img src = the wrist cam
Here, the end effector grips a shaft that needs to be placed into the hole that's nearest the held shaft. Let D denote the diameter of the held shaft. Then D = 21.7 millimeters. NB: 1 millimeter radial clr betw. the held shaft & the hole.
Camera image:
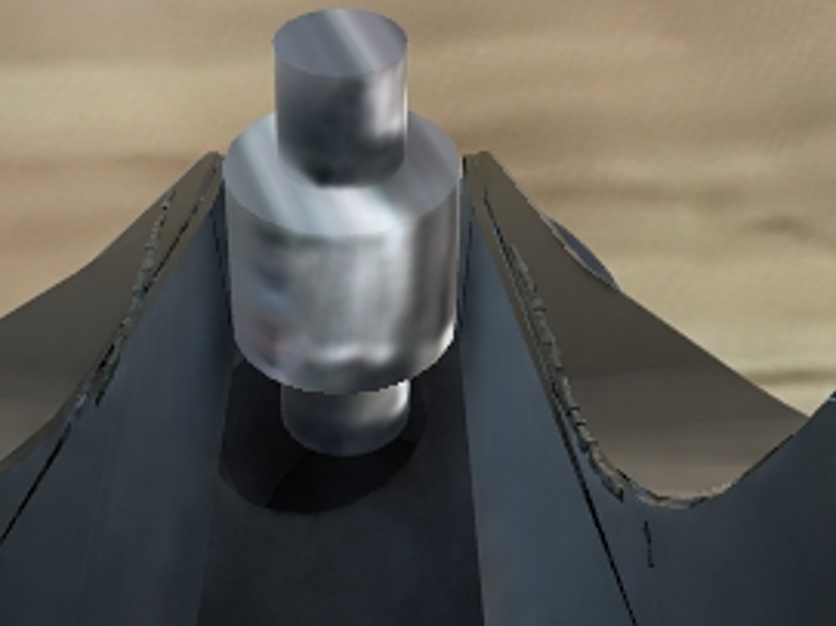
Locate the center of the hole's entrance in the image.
(318, 412)
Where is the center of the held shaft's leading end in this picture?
(345, 408)
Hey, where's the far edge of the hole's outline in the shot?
(288, 329)
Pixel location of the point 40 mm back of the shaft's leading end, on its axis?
(340, 71)
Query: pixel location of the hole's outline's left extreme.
(210, 455)
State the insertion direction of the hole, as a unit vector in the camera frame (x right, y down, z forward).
[0.19, 0.77, 0.61]
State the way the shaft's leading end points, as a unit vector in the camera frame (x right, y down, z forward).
[0.00, 0.88, 0.47]
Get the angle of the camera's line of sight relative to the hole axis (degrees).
38°
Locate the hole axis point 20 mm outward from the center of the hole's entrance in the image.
(272, 290)
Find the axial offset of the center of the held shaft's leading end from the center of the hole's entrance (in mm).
4 mm
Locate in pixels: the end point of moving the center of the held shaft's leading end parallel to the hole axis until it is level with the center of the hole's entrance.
(354, 434)
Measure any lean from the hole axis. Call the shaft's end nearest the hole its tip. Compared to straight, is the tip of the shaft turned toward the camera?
Yes
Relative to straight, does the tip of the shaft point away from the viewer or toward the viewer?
toward
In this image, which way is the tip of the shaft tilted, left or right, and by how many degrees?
Left, 14 degrees
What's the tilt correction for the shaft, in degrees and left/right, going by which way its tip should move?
14° right
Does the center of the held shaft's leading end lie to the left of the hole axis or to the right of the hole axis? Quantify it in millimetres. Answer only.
Right, 3 mm
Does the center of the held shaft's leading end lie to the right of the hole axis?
Yes
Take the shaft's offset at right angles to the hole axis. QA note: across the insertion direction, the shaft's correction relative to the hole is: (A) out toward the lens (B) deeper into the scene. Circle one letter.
B
